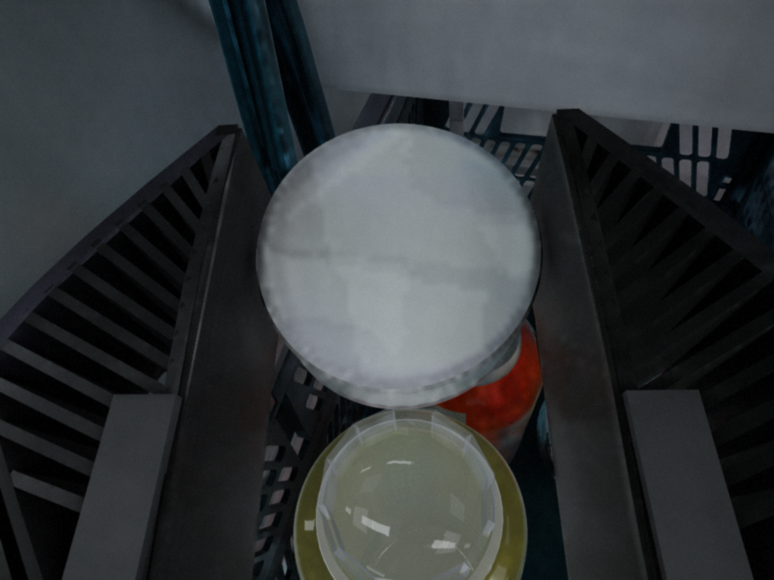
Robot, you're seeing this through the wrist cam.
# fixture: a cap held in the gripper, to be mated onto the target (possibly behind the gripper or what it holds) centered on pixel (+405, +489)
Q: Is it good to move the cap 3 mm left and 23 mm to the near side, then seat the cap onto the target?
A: No. Swing the cap's rear end 16° to the far side, pivoting on its leading end. Then make that move, and slide it straight on.
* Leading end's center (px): x=401, y=284
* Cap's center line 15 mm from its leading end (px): x=397, y=245
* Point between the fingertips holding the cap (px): x=399, y=179
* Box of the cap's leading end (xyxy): [281, 178, 526, 410]
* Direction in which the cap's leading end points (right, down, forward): [0.06, 0.35, 0.94]
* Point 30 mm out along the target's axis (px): x=398, y=432
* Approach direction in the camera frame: [0.07, 0.59, 0.80]
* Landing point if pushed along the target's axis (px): x=408, y=379
